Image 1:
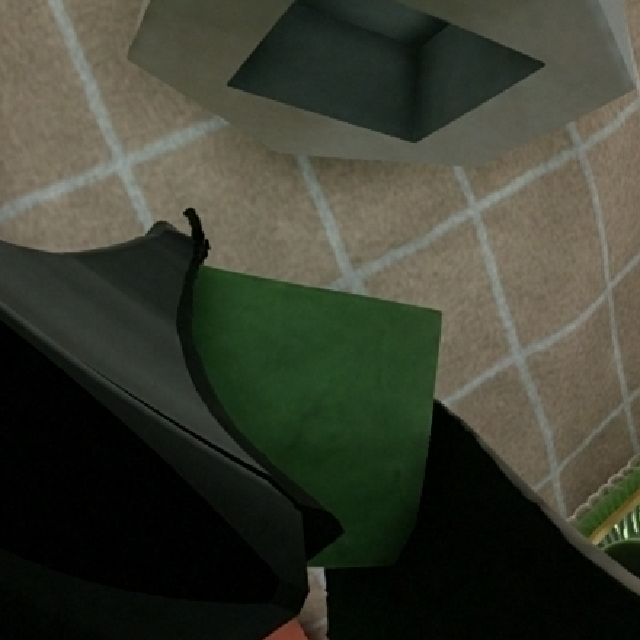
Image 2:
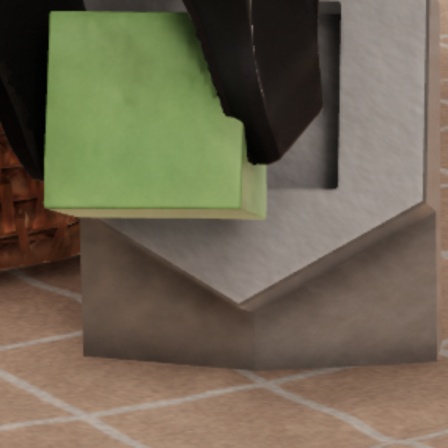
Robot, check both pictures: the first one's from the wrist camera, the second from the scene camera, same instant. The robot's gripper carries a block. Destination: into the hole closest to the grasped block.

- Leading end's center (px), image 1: (270,295)
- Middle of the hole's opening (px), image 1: (376,75)
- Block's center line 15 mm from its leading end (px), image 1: (254,401)
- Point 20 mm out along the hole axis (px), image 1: (365,202)
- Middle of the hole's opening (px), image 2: (243,93)
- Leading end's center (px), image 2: (172,125)
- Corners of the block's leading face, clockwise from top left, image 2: (79,31), (270,32), (266,220), (75,218)
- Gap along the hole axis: 33.5 mm
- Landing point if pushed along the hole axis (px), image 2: (198,141)
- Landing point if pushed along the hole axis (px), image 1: (302,82)

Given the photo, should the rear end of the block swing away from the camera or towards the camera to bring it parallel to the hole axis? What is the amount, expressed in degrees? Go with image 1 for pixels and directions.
0°

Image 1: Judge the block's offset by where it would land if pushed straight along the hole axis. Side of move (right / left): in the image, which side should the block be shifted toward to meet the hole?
Right

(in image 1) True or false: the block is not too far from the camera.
False

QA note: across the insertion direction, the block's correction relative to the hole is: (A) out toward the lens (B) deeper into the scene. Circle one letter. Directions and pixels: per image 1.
A
